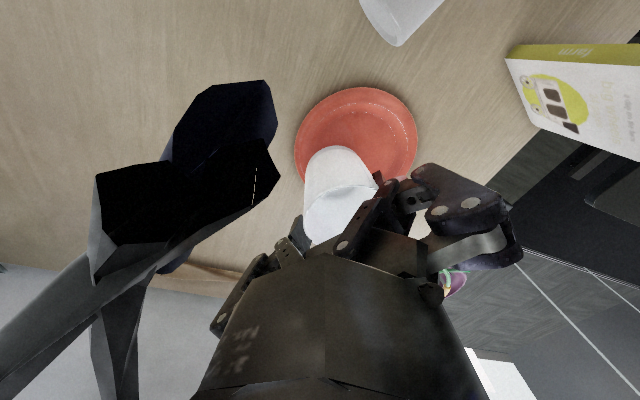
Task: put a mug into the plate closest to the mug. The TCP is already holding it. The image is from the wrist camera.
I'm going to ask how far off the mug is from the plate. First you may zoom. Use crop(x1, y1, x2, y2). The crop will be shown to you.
crop(200, 10, 430, 240)
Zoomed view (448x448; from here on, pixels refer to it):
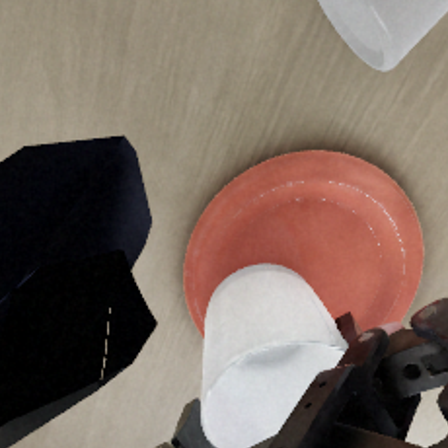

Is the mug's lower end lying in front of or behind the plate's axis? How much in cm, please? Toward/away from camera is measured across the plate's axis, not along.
Behind, 0.64 cm

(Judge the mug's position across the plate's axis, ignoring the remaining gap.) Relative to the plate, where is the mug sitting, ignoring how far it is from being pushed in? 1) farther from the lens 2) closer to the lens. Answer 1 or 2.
1

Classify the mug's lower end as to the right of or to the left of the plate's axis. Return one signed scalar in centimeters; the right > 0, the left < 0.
-2.85

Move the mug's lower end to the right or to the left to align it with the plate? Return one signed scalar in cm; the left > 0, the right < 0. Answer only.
-2.85

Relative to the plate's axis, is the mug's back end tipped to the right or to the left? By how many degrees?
Right, 1°

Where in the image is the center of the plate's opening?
[304, 288]

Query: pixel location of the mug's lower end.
[260, 316]

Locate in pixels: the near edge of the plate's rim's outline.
[277, 188]

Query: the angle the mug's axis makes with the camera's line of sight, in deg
30°

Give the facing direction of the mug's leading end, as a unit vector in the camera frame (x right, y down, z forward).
[-0.07, -0.59, 0.80]

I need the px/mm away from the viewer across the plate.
1.6

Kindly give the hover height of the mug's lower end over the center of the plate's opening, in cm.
0.36 cm

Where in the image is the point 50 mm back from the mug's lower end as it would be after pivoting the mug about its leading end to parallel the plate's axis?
[271, 365]

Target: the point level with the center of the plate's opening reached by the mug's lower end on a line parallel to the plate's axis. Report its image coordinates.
[260, 313]
